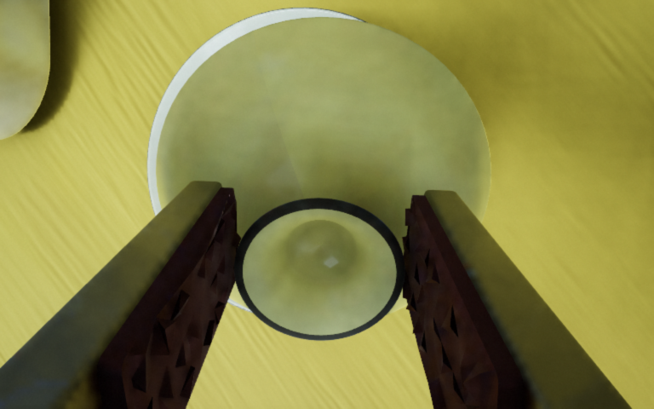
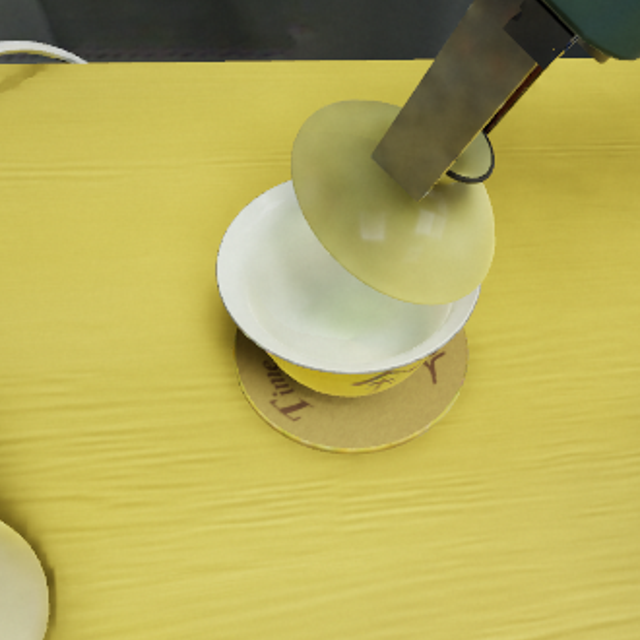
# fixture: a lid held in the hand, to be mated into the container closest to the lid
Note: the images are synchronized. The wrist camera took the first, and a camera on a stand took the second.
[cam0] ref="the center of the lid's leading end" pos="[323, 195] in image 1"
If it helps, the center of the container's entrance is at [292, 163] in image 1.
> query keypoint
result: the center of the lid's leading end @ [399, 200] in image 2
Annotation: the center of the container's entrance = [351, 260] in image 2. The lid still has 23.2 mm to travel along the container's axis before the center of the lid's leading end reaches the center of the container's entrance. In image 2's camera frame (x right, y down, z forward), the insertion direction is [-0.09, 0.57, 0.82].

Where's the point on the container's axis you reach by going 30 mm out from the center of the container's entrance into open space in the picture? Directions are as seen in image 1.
[261, 149]

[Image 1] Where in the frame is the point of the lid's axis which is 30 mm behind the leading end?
[319, 273]

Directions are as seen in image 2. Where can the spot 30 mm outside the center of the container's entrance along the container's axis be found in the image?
[353, 194]

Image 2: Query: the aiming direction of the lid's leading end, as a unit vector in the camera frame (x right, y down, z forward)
[-0.52, 0.39, 0.76]

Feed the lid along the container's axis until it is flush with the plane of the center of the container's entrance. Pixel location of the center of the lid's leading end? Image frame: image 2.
[394, 249]

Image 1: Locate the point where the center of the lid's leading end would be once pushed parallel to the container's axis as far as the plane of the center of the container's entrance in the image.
[335, 197]

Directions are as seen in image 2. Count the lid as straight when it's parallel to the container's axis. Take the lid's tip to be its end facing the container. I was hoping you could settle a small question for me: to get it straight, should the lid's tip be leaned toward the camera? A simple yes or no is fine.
Yes

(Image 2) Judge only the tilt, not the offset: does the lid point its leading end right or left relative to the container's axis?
left

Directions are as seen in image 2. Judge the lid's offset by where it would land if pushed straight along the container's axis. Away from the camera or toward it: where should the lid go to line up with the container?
Toward it

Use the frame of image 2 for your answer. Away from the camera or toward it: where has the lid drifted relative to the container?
Away from it

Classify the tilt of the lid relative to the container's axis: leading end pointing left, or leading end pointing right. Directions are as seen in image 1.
left

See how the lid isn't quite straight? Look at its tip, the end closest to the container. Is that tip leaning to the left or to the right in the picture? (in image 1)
Left
